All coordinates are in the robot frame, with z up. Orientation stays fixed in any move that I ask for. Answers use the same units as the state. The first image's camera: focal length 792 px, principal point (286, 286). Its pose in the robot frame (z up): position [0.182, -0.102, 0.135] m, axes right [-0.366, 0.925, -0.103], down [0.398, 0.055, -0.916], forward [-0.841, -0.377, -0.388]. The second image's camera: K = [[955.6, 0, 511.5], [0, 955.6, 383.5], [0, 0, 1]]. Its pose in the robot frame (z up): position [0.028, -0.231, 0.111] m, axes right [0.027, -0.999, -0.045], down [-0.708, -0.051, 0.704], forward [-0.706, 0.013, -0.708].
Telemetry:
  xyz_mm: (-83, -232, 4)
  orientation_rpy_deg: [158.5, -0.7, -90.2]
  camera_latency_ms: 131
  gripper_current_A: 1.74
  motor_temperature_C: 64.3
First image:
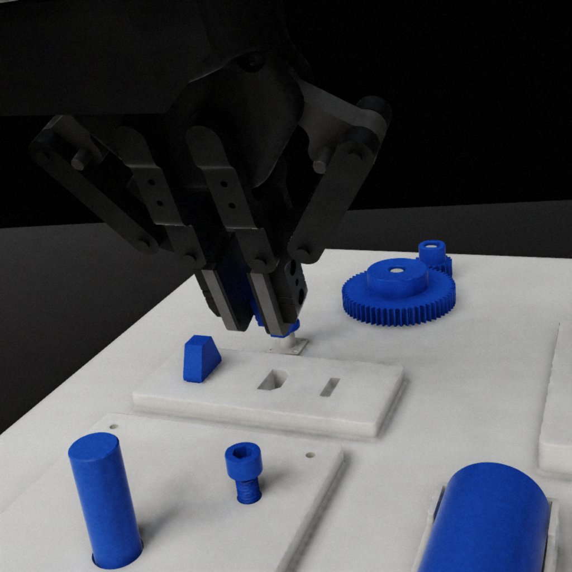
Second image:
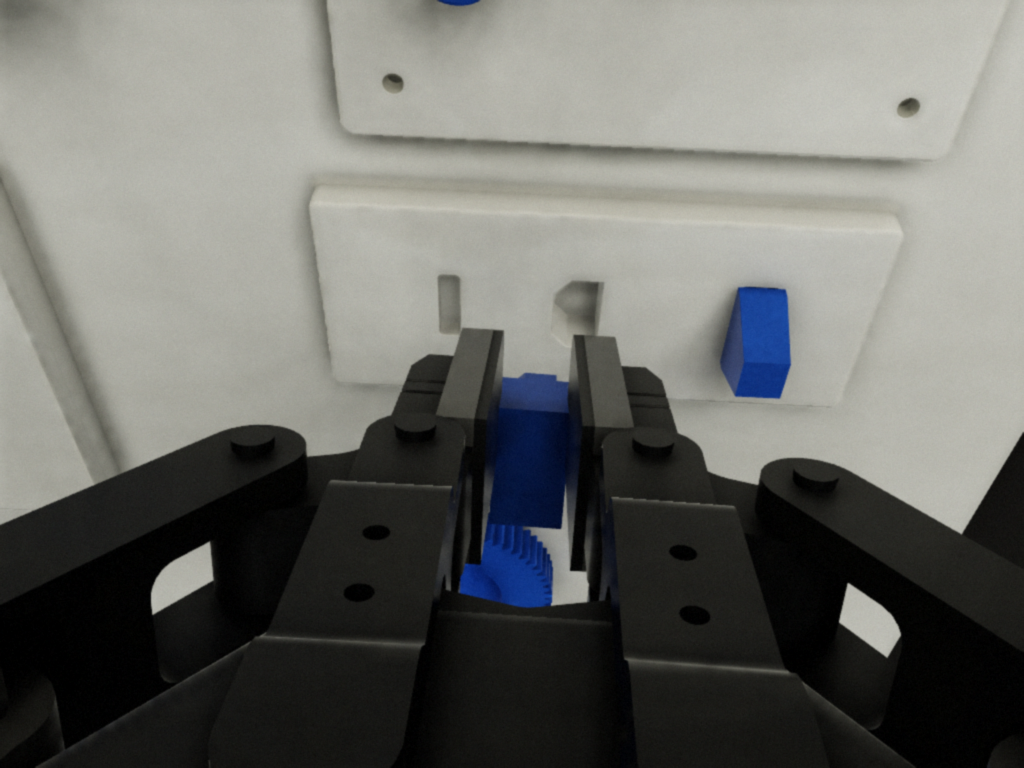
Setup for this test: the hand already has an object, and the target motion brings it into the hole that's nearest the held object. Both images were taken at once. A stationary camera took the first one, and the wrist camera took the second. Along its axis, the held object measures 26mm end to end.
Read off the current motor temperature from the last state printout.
64.3 C
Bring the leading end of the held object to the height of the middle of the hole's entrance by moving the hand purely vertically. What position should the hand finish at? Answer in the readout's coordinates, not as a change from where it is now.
(-83, -232, -26)
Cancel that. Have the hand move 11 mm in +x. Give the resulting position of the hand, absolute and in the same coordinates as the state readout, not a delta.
(-72, -232, 4)
